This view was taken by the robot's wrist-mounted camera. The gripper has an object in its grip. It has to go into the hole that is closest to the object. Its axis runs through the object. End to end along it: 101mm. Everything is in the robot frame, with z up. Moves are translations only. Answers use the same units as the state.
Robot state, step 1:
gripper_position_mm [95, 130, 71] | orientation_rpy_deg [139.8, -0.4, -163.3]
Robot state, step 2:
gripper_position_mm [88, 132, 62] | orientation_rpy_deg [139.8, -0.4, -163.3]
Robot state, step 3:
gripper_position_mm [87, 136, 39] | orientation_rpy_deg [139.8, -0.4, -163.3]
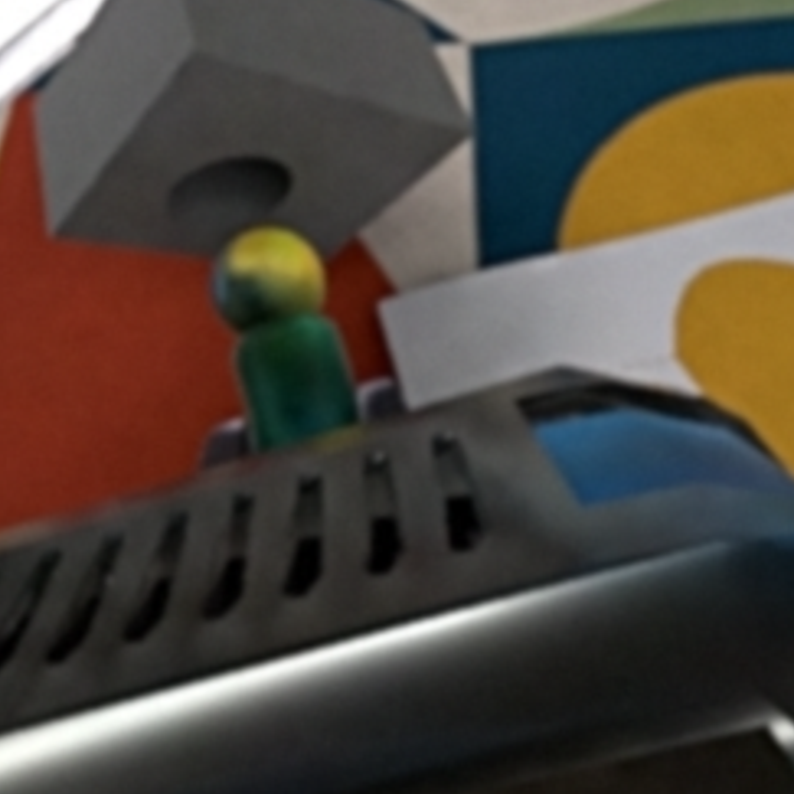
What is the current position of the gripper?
[87, 136, 39]
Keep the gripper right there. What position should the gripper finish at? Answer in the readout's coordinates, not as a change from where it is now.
[87, 136, 39]
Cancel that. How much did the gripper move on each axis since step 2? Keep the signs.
[-1, 4, -23]
